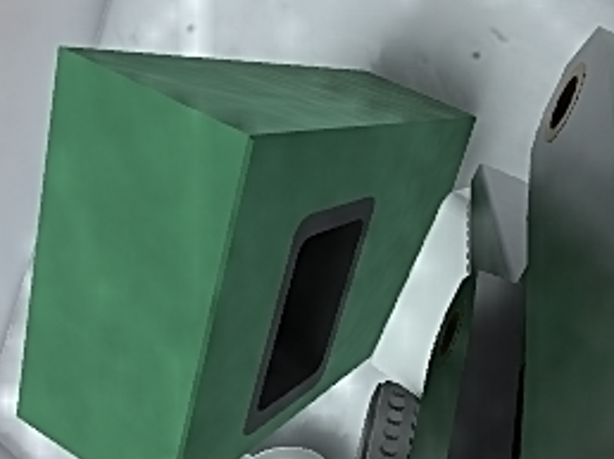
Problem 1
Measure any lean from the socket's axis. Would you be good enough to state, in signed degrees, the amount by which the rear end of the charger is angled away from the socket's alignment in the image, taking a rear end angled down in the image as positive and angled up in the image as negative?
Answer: +6°

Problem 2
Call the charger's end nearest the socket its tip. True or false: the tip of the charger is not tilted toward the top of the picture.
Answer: False

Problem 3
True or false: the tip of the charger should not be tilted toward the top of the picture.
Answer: True

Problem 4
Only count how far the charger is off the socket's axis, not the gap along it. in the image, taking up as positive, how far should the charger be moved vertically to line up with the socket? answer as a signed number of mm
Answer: -19.1 mm
